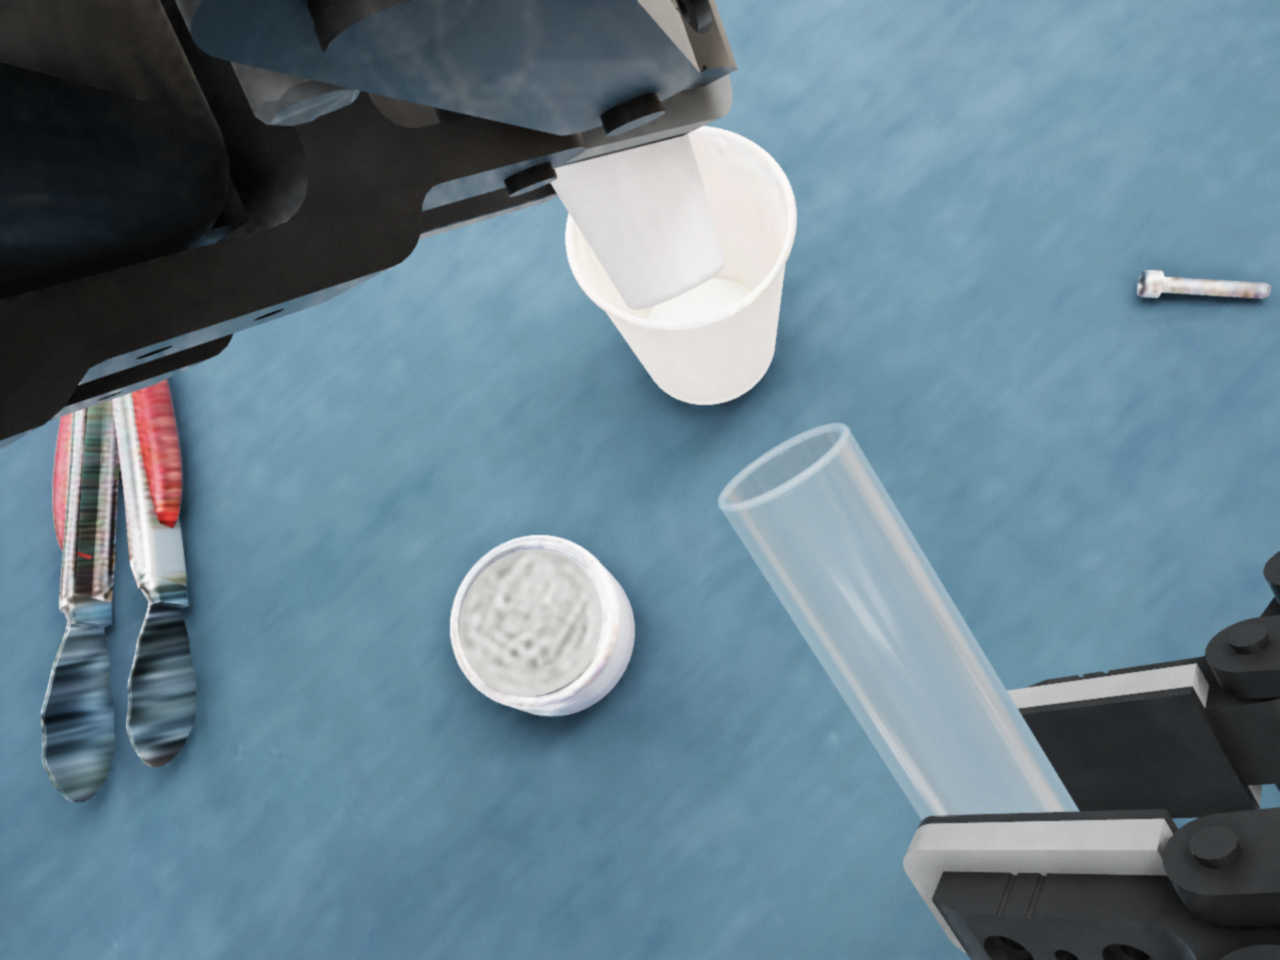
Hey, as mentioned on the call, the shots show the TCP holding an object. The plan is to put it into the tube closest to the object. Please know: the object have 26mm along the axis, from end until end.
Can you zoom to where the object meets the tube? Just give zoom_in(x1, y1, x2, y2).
zoom_in(440, 30, 1000, 590)
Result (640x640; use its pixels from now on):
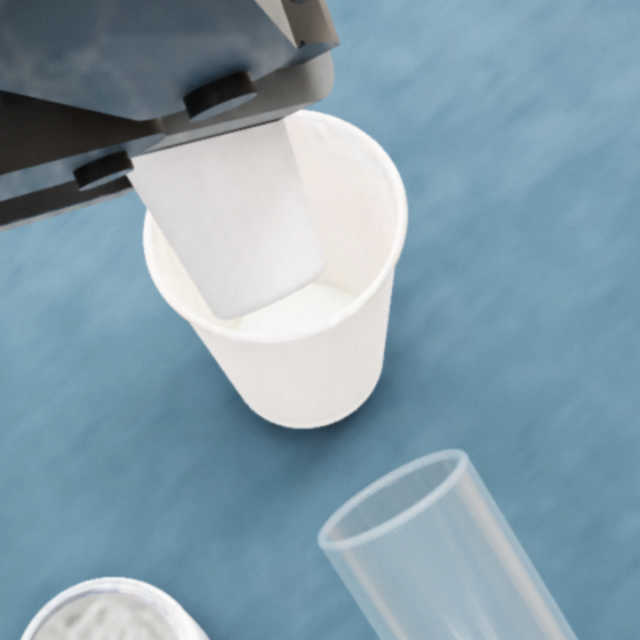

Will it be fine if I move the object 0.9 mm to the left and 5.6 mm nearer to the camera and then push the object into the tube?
Not yet. Tilt the object's rear end 7.5 degrees to the left and 5.9 degrees further from the camera, pivoting on its leading end. Then make that move, and guide it straight in.
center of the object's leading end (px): (272, 294)
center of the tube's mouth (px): (389, 495)
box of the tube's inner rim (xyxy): [324, 452, 456, 538]
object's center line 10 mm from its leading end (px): (237, 218)
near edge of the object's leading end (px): (276, 303)
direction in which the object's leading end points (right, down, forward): [0.42, 0.85, 0.30]
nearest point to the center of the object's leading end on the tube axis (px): (267, 300)
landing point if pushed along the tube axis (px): (389, 482)
